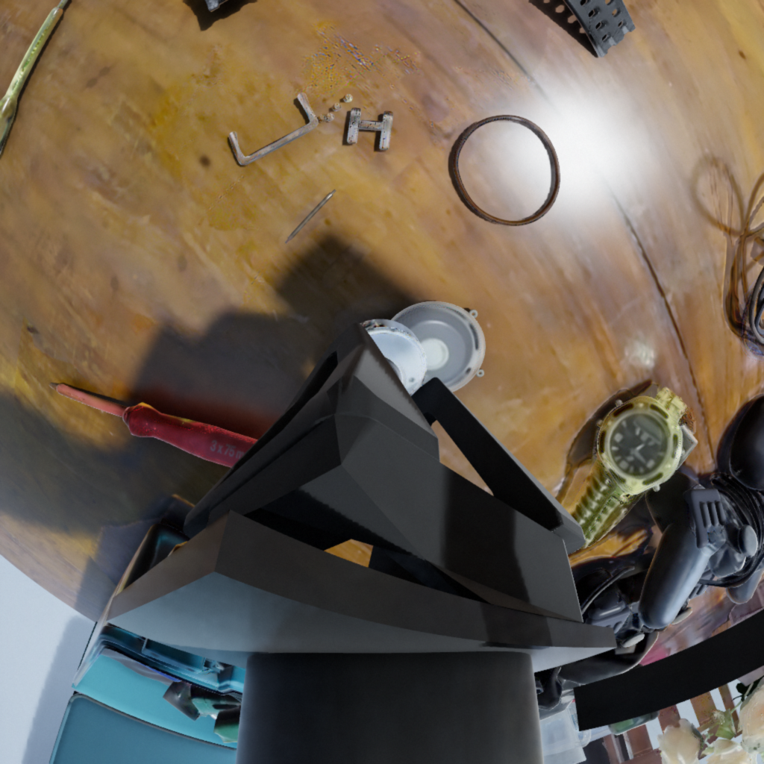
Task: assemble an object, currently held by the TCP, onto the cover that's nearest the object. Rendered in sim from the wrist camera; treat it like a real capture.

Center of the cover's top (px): (430, 356)
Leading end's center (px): (377, 362)
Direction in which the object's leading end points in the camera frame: [-0.16, -0.51, 0.84]
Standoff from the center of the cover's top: 3.9 mm
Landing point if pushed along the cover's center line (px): (377, 357)
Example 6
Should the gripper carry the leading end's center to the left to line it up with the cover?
No
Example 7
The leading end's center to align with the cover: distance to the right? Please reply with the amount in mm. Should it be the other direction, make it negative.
20.5
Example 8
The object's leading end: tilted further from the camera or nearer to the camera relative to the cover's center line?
Nearer
